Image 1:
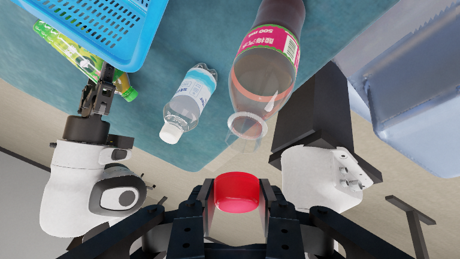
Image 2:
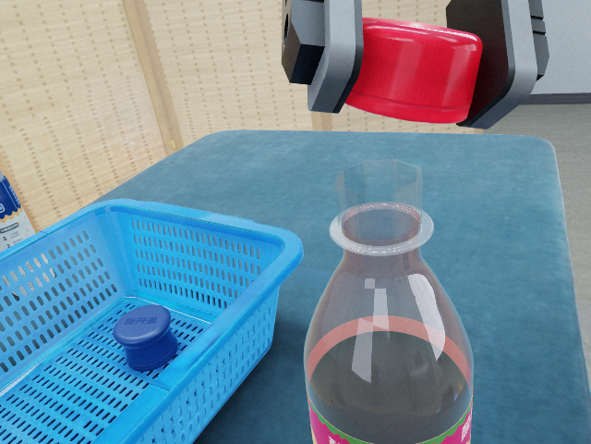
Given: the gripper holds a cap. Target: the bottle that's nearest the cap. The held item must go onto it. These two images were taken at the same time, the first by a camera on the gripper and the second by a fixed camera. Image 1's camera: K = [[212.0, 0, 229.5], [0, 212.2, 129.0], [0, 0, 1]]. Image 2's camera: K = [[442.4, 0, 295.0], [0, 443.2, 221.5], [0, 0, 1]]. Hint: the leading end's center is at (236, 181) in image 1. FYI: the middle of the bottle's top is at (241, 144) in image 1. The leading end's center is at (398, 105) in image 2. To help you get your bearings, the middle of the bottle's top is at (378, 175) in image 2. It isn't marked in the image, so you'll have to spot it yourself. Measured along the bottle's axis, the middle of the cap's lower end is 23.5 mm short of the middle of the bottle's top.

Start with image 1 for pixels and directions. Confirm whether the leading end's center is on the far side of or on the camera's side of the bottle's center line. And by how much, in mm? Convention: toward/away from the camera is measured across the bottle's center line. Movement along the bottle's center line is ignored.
12.5 mm to the far side
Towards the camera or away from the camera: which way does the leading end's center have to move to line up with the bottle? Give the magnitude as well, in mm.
12.5 mm towards
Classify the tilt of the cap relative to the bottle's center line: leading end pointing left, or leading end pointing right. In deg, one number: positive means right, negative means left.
-15
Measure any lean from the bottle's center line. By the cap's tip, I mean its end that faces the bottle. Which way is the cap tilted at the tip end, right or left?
Left
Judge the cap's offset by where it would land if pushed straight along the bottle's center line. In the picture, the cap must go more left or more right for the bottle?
More left
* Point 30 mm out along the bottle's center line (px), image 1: (230, 181)
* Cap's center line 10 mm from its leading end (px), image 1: (236, 195)
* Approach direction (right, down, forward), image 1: [0.27, -0.75, 0.61]
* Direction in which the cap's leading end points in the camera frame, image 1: [0.02, -0.78, 0.63]
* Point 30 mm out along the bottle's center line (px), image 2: (374, 69)
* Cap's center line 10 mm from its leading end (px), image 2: (409, 61)
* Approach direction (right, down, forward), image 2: [0.12, 0.87, 0.48]
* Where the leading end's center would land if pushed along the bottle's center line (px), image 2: (399, 192)
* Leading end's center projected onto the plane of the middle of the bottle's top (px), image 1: (244, 154)
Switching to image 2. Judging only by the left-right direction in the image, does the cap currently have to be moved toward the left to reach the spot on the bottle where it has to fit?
Yes
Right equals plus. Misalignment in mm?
5.7 mm
